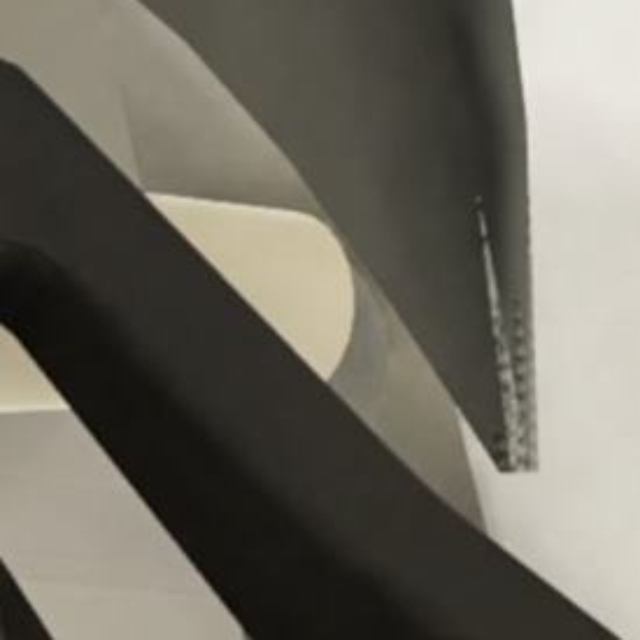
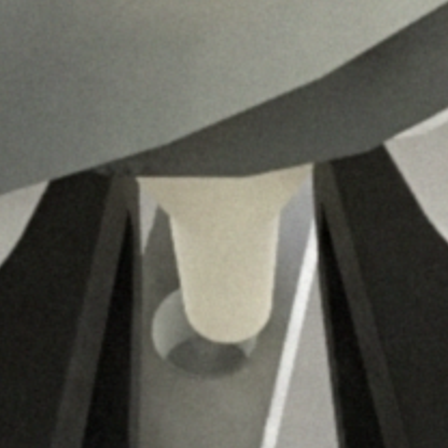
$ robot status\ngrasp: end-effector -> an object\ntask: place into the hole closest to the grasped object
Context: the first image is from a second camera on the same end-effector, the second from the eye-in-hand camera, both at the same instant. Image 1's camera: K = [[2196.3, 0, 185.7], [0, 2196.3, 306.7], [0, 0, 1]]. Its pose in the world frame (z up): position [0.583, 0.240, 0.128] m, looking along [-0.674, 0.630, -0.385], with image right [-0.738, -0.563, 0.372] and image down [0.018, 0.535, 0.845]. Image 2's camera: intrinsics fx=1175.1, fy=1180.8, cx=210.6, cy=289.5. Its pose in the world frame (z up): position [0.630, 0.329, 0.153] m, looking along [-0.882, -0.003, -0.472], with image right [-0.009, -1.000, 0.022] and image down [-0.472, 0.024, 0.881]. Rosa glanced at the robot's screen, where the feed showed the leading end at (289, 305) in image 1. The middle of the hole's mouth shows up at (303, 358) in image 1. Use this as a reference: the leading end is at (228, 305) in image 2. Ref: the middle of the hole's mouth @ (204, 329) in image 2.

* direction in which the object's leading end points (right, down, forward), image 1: [0.77, 0.03, 0.63]
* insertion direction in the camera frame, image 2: [0.01, 0.47, 0.88]

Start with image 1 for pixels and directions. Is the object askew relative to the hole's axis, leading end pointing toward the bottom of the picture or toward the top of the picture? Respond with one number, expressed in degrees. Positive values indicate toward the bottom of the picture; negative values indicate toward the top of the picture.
3

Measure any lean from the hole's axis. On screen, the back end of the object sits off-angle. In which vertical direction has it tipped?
Up

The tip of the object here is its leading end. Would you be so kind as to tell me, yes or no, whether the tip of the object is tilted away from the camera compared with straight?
No

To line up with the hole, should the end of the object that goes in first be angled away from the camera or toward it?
away
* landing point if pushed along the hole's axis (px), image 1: (321, 304)

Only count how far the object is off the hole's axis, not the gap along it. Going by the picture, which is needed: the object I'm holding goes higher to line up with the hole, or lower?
lower

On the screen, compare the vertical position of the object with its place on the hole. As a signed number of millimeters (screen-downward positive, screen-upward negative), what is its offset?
-3.5 mm
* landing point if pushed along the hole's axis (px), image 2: (228, 315)
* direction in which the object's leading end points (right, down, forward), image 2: [0.03, 0.53, 0.85]
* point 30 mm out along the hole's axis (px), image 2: (201, 218)
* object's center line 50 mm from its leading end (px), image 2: (218, 57)

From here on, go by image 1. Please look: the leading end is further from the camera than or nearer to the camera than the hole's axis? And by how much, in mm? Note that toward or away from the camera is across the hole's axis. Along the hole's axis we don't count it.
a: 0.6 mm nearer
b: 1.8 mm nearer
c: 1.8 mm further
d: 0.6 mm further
b

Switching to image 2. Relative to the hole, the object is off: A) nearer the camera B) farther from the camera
B

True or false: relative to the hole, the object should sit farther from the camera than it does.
False
